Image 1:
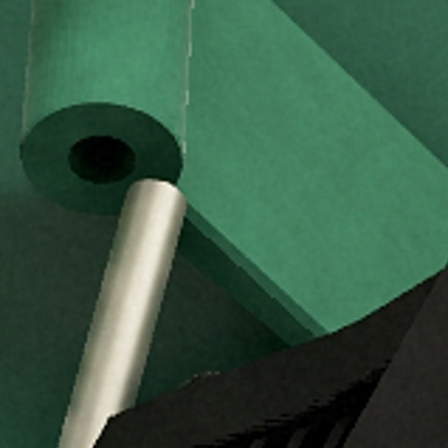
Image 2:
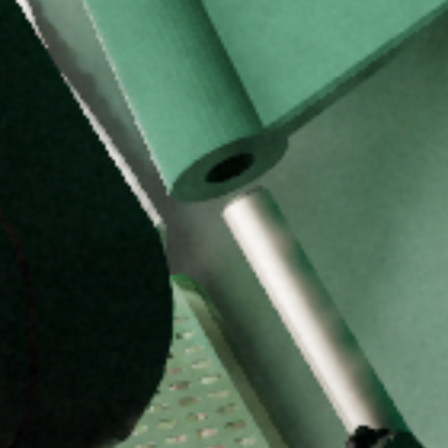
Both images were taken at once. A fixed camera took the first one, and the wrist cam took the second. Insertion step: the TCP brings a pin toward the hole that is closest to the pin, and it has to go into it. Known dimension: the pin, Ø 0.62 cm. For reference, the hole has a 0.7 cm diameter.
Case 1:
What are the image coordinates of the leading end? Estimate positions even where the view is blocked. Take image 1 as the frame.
[157, 195]

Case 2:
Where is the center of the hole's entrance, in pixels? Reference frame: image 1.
[101, 159]

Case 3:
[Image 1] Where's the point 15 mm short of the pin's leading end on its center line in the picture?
[126, 313]

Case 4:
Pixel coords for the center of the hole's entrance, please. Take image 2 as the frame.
[230, 168]

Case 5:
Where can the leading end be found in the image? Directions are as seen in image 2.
[242, 197]

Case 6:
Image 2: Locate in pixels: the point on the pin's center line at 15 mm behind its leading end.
[306, 307]

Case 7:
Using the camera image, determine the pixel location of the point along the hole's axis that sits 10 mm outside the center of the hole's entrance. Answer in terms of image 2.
[264, 237]

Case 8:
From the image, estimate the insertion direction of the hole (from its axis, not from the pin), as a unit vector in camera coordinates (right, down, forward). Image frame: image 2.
[-0.46, -0.81, 0.35]

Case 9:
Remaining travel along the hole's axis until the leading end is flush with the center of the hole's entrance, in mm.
6.3 mm

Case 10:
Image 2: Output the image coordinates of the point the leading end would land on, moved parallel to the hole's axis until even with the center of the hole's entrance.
[220, 152]

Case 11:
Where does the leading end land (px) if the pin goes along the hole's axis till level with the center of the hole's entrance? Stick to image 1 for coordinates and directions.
[160, 149]

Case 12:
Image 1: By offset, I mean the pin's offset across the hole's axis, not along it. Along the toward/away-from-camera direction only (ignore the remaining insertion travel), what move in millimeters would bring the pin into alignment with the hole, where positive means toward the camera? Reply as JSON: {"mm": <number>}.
{"mm": -2.0}

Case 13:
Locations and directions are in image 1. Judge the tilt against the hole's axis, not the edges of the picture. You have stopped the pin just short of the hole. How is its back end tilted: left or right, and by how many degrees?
Left, 9°

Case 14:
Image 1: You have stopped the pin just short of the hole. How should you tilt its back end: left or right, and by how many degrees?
Right, 9°

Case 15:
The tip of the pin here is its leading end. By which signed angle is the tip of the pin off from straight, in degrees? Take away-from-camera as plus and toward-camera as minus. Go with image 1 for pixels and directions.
-7°

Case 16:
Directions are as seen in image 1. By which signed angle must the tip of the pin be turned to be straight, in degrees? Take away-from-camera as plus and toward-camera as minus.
+7°

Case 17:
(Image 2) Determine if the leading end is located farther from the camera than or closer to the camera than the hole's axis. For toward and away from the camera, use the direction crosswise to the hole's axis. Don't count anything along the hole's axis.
closer

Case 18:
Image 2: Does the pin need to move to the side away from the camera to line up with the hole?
Yes
